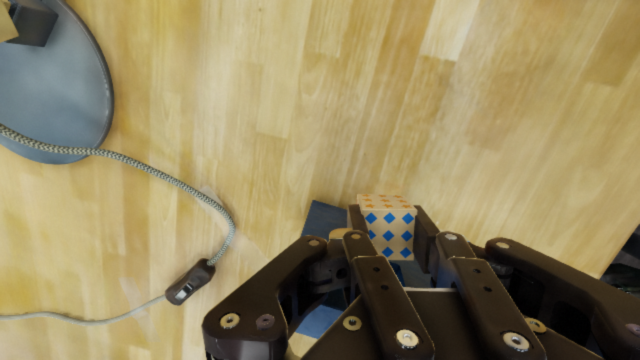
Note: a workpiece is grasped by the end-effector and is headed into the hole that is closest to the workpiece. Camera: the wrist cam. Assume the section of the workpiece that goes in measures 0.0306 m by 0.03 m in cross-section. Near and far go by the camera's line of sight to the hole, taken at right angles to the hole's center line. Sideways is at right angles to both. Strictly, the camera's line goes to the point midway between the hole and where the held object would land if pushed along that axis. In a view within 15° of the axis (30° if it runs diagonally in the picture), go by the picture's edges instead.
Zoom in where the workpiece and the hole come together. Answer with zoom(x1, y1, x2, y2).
zoom(290, 180, 440, 330)
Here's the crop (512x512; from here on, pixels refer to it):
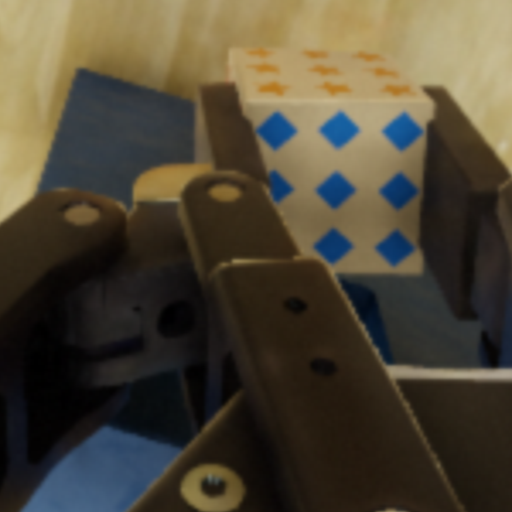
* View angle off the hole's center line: 56°
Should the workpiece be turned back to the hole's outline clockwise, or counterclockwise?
clockwise
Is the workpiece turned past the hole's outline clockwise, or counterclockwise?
counterclockwise
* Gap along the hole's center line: 14.6 mm
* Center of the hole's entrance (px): (302, 318)
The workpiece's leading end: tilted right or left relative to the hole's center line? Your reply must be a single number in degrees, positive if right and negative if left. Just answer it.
16
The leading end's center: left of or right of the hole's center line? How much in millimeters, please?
Left, 3.8 mm
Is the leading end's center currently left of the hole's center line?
Yes
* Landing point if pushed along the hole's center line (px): (285, 301)
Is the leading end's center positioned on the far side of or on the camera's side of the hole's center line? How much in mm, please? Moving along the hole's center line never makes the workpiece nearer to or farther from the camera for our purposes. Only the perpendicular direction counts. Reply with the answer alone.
Far side, 2.6 mm
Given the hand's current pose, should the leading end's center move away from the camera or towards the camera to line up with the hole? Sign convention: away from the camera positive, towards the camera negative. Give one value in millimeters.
-2.6
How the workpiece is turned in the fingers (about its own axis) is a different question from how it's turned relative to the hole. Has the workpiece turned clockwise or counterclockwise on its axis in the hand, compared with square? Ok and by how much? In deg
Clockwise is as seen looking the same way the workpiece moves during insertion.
Counterclockwise, 1°
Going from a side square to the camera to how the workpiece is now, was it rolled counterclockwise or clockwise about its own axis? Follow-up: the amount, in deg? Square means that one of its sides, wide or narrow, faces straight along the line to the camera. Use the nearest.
Counterclockwise, 12°
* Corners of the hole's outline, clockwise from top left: (214, 241), (375, 289), (406, 410), (214, 352)
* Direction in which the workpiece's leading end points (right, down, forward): [-0.03, 0.98, 0.22]
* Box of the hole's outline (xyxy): [214, 241, 406, 410]
